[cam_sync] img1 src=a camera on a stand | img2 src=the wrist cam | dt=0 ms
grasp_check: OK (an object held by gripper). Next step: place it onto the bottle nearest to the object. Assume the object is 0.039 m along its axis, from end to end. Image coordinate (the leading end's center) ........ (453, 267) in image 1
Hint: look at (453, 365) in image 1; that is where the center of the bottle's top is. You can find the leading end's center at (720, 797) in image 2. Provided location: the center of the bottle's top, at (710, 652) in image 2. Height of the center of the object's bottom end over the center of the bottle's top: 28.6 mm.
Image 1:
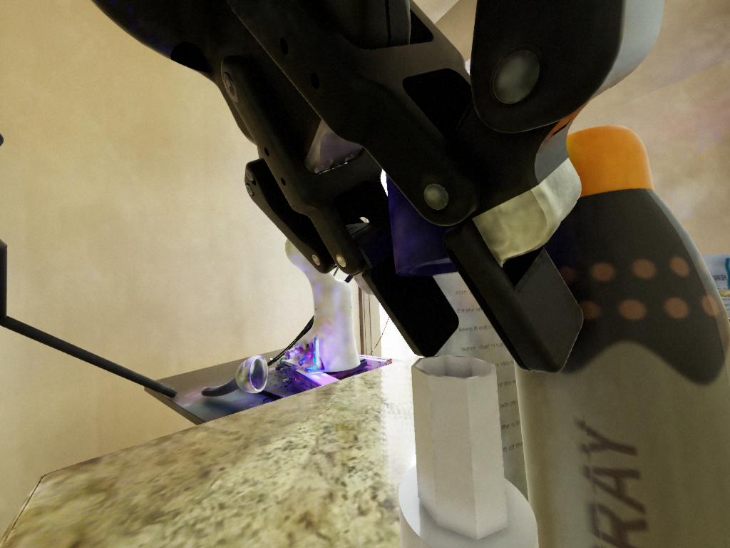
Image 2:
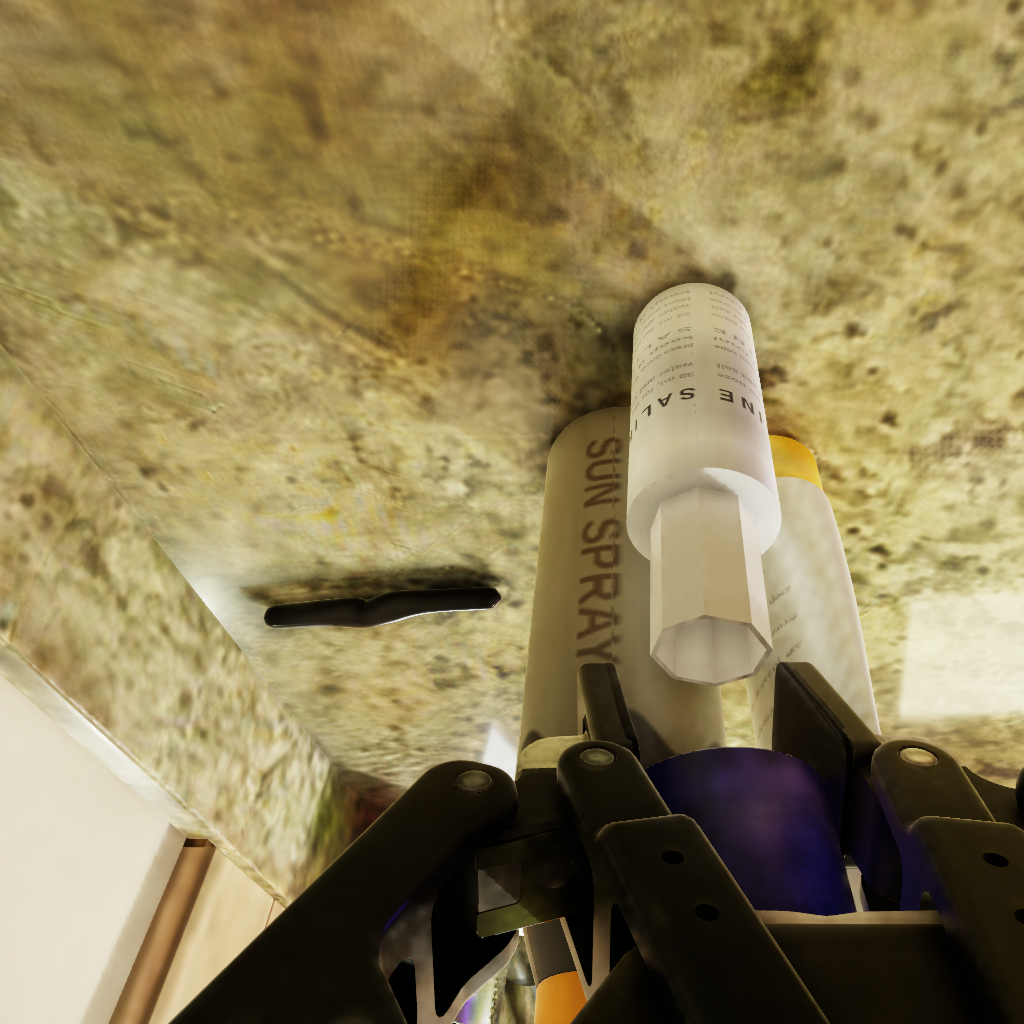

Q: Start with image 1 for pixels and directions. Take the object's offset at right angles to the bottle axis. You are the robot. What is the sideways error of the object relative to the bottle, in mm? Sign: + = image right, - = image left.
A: +2 mm
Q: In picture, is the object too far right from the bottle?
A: Yes
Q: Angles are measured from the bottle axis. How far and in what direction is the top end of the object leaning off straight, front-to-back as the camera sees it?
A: 4° away from the camera
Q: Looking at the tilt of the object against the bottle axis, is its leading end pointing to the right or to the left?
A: Right
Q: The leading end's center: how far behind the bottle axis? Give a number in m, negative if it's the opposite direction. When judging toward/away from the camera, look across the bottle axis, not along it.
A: +0.003
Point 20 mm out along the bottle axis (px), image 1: (448, 295)
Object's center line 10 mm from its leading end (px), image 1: (448, 235)
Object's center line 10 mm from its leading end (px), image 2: (730, 853)
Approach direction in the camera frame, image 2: [0.12, -0.69, 0.71]
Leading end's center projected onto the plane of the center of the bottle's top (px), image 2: (711, 663)
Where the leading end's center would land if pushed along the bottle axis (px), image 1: (459, 362)
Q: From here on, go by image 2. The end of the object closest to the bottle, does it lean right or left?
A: It leans left.
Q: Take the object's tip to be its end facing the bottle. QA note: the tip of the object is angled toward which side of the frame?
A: Left
